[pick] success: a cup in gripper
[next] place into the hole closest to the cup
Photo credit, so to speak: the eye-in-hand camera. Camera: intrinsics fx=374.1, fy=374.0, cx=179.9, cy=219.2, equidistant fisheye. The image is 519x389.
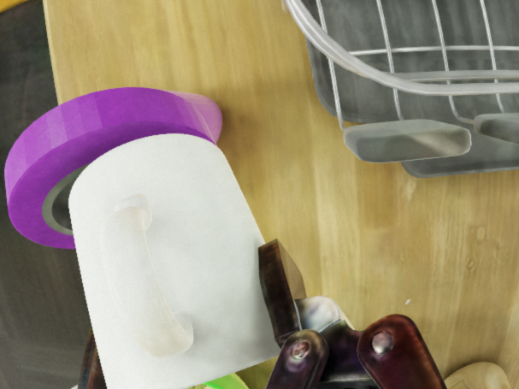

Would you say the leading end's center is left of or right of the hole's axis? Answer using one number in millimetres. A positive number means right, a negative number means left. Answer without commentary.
+15

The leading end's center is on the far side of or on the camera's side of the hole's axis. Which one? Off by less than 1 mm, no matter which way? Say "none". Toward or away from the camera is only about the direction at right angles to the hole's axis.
camera's side

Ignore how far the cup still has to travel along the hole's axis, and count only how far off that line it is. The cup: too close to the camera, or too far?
Too close

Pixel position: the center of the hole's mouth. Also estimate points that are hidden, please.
[119, 199]

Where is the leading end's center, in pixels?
[145, 178]

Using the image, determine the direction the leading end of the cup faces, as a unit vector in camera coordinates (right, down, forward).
[-0.30, -0.86, 0.40]

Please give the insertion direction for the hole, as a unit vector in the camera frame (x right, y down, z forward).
[-0.32, -0.86, 0.40]

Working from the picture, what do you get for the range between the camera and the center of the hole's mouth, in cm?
18.9 cm

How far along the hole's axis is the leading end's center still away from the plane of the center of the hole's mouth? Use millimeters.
11 mm

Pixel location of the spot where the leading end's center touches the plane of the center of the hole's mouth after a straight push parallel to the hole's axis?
[138, 157]
